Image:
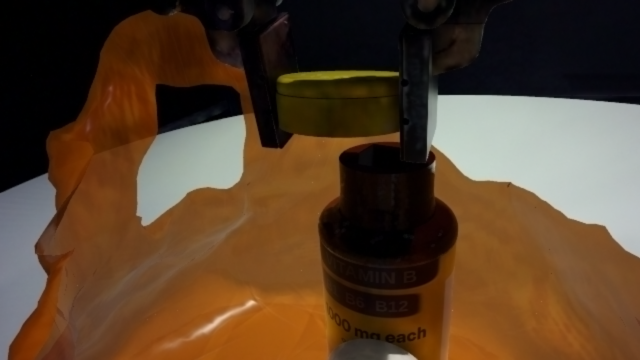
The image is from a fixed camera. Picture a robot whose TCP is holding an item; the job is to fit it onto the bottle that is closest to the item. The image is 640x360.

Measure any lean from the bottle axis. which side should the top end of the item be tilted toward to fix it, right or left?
left
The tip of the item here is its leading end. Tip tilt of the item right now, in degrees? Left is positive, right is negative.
+2°
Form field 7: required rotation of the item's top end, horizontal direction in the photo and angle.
Left, 2°
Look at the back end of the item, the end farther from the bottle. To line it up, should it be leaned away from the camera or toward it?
Toward it
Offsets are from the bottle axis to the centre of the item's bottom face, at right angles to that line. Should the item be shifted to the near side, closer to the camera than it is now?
No
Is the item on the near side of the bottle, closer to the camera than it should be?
Yes
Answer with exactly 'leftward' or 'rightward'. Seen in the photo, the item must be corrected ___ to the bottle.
rightward
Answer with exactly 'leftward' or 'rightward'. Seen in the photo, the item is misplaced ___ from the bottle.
leftward
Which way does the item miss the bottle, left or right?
left
